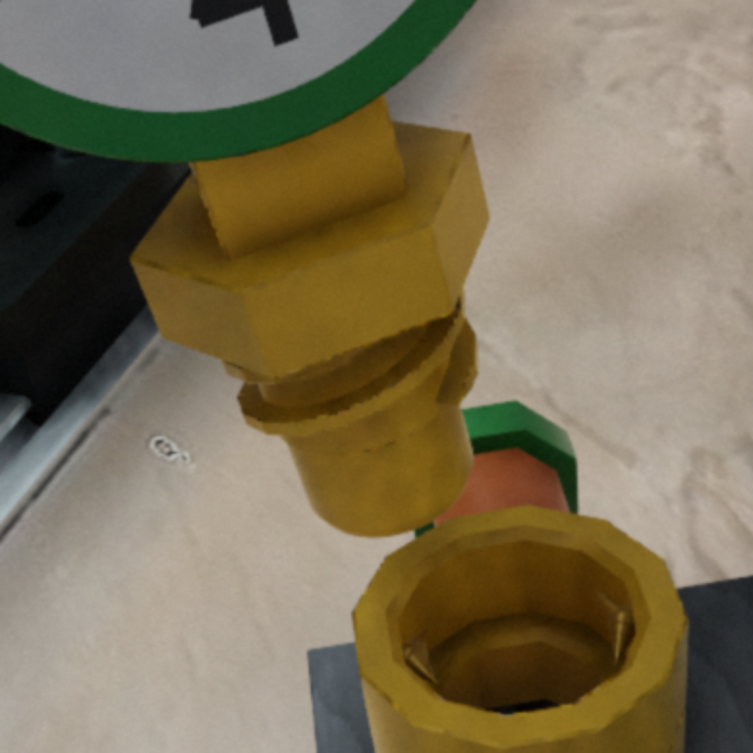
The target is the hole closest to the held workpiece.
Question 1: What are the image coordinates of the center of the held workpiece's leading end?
(394, 490)
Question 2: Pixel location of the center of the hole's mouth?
(515, 614)
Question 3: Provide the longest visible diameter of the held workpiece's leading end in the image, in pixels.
165
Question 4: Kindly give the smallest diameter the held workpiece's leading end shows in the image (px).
97
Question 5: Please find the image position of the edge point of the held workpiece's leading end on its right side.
(475, 472)
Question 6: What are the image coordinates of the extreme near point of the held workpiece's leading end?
(397, 542)
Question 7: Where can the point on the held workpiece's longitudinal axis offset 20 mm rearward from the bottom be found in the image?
(332, 295)
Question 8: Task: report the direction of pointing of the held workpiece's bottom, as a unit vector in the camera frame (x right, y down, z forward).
[0.25, 0.75, 0.61]
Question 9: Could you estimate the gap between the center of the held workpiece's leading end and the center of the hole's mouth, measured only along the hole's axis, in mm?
10
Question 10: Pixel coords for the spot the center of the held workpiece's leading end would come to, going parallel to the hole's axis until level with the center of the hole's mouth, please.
(407, 573)
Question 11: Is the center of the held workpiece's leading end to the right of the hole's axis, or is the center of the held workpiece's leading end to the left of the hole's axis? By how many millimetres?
9 mm left
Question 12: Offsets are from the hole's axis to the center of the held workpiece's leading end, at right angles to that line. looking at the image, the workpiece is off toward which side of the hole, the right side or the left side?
the left side
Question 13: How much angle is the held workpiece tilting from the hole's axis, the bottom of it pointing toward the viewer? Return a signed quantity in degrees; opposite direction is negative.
3
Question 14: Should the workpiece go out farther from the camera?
No
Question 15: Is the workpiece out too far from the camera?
Yes
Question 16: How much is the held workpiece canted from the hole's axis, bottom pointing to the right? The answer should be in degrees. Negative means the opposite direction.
7
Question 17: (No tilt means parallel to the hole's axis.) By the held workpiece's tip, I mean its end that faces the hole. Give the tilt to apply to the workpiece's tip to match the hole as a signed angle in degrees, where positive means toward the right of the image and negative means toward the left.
-7°
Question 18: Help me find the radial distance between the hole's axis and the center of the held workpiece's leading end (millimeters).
12
